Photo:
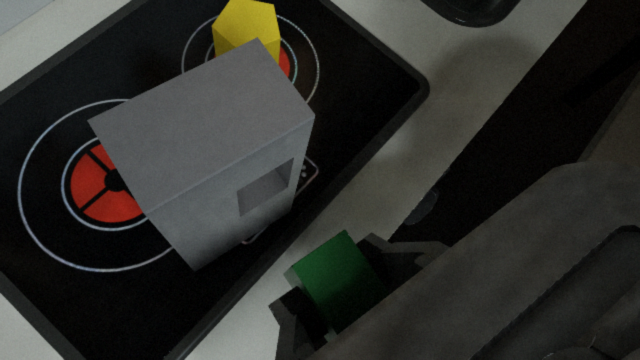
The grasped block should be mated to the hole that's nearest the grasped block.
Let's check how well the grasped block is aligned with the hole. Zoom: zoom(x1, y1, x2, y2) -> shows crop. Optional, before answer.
zoom(170, 110, 420, 360)
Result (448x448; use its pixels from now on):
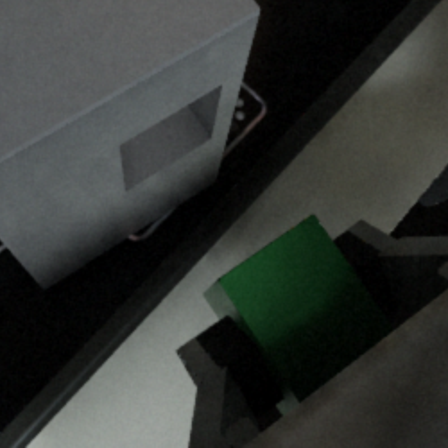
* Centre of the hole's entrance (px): (170, 141)
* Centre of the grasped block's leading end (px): (253, 256)
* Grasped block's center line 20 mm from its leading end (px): (301, 326)
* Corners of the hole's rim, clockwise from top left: (119, 145), (222, 84), (211, 139), (125, 191)
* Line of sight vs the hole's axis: 75°
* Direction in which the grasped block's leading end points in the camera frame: [-0.57, -0.81, 0.14]
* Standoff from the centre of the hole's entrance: 33.8 mm
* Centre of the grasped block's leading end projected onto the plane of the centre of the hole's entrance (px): (176, 143)
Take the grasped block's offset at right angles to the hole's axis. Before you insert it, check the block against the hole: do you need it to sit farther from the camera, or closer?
Closer
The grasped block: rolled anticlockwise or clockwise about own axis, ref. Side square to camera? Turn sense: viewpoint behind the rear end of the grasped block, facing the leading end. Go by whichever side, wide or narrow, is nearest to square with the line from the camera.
Clockwise
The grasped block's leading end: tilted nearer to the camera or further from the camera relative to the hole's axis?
Nearer
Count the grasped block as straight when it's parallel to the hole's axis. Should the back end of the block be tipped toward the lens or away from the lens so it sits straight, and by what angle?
Toward the lens, 4°
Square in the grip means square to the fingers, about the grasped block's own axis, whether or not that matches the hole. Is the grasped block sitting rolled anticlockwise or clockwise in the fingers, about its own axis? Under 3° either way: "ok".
ok
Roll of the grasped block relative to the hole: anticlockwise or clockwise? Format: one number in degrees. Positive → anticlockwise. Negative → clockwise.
0
